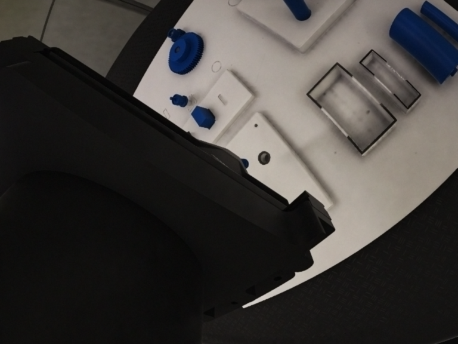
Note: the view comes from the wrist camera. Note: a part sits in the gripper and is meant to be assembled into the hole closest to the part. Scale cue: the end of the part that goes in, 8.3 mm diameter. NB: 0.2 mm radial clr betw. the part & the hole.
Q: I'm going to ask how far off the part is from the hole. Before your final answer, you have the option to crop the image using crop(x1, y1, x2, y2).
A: crop(210, 120, 310, 220)
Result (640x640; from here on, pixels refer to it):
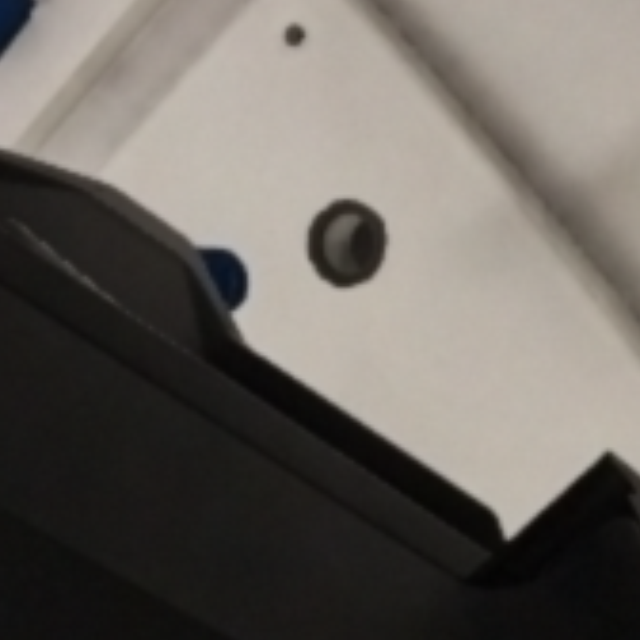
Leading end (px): (217, 282)
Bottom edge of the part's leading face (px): (216, 317)
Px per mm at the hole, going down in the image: 7.0
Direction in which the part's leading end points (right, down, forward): [0.51, -0.05, 0.86]
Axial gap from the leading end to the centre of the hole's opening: 40.0 mm
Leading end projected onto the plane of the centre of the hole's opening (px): (367, 281)
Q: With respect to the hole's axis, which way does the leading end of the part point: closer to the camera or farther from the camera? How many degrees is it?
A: Can't tell exactly from this view: somewhere between 24.0° closer and 10.0° farther. A closer look or another angle would help.
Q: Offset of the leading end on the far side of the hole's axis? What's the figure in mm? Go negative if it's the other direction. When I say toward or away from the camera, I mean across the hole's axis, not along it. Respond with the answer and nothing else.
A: -3.5
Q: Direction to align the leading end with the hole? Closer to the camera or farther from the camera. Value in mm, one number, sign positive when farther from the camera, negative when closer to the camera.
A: 3.5
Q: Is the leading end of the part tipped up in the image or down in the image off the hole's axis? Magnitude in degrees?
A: Unclear from this view: somewhere between 19.0° up and 15.0° down. A closer look or another angle would help.
